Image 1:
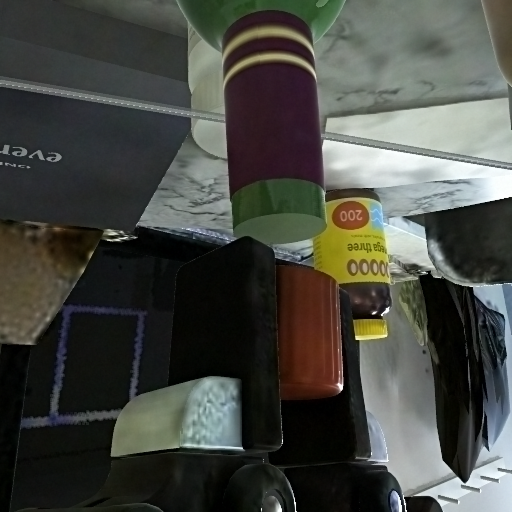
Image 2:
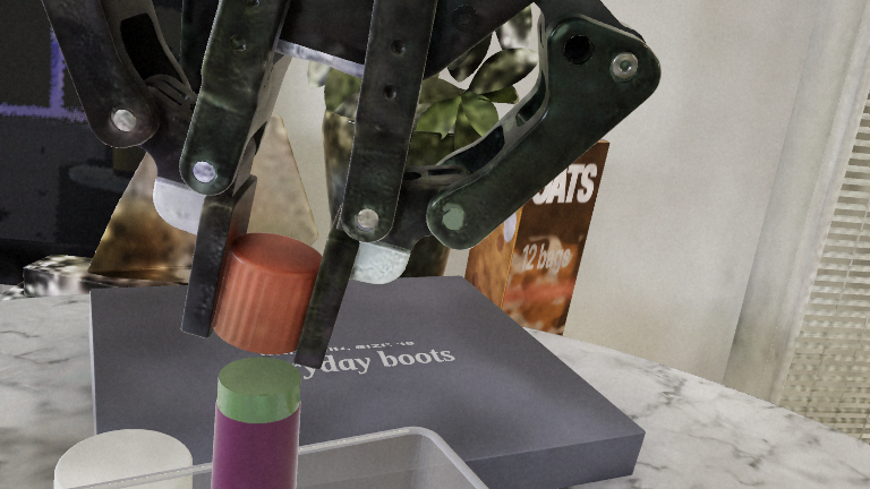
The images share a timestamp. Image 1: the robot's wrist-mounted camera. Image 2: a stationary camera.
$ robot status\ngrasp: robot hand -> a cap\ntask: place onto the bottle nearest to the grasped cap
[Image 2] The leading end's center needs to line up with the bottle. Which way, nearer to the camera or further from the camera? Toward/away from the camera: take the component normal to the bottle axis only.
Nearer
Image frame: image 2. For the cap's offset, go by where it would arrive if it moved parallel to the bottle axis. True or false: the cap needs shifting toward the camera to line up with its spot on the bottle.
True
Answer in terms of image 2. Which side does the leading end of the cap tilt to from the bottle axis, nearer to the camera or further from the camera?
Further
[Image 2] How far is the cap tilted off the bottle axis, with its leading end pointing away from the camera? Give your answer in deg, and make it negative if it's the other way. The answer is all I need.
+5
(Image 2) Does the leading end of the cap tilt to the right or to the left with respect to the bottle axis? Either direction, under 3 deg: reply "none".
Left
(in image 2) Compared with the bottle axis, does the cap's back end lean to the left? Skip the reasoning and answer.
No
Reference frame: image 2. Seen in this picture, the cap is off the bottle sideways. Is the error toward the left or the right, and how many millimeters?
Toward the left, 0.8 mm
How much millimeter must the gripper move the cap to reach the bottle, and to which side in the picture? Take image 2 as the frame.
0.8 mm to the right
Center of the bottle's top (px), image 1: (279, 230)
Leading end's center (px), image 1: (282, 287)
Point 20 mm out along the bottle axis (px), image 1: (286, 322)
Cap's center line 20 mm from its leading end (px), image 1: (281, 382)
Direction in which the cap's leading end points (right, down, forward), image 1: [0.04, -0.90, 0.43]
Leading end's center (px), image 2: (259, 329)
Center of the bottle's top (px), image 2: (260, 375)
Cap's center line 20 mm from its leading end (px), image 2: (278, 258)
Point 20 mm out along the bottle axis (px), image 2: (264, 303)
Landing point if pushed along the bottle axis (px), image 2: (257, 372)
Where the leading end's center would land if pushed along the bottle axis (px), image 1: (278, 232)
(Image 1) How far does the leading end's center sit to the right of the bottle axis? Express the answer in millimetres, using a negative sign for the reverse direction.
-0.3
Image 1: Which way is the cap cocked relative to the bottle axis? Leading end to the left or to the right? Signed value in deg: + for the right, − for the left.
+4
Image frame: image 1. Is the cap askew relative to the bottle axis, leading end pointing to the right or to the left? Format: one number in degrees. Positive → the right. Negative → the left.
+4
